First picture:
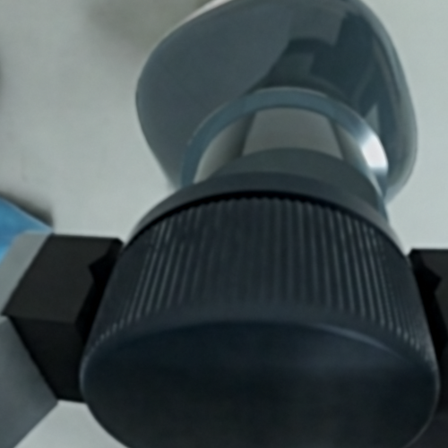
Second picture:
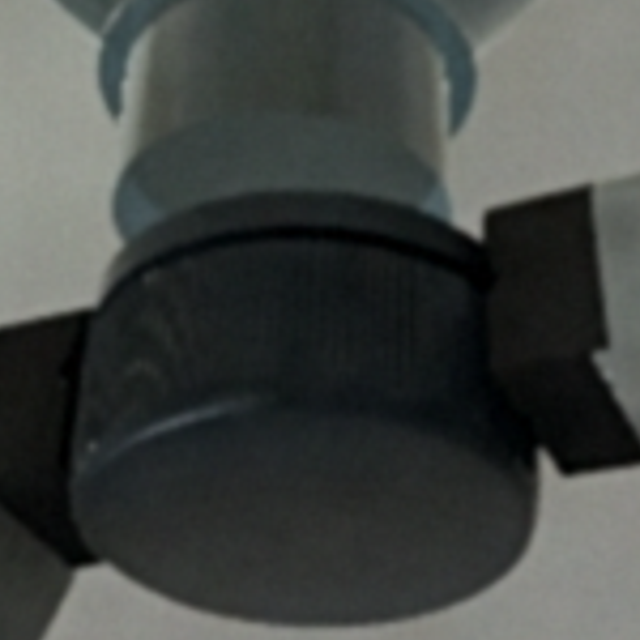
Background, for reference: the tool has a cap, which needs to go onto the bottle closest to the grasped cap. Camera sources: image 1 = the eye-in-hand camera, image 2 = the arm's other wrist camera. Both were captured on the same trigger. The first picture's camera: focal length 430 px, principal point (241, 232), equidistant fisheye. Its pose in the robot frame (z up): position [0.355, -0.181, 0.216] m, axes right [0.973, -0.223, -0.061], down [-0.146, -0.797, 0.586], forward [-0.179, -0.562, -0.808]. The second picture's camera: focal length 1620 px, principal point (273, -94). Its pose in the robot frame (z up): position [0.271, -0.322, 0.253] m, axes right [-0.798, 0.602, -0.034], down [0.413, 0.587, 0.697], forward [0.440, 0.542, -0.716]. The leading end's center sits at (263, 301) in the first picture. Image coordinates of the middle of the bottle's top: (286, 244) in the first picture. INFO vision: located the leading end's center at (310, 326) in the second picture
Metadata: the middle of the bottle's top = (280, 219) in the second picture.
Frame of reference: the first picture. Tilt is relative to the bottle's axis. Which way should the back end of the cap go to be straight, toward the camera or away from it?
Toward the camera, by 2°.
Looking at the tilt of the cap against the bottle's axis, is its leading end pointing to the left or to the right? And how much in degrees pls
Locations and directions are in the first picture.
0°
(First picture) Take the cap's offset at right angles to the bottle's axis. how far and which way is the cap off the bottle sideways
3.3 mm left
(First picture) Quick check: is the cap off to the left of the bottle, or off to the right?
It's off to the left.
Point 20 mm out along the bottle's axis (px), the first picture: (289, 346)
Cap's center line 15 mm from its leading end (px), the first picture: (258, 400)
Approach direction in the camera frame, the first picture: [0.06, -0.59, 0.81]
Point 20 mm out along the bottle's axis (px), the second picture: (273, 412)
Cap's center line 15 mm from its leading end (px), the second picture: (305, 484)
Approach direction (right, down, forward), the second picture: [0.03, -0.70, 0.72]
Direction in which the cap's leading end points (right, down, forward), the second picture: [0.05, -0.67, 0.74]
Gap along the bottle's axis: 12.4 mm
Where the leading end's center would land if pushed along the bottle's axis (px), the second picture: (312, 211)
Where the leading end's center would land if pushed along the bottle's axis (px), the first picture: (265, 244)
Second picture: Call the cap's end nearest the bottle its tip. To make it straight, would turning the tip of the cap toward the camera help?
Yes
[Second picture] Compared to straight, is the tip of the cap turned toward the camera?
No
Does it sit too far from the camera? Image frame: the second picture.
No.
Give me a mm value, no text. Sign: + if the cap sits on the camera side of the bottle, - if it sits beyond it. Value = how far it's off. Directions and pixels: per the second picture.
1.5
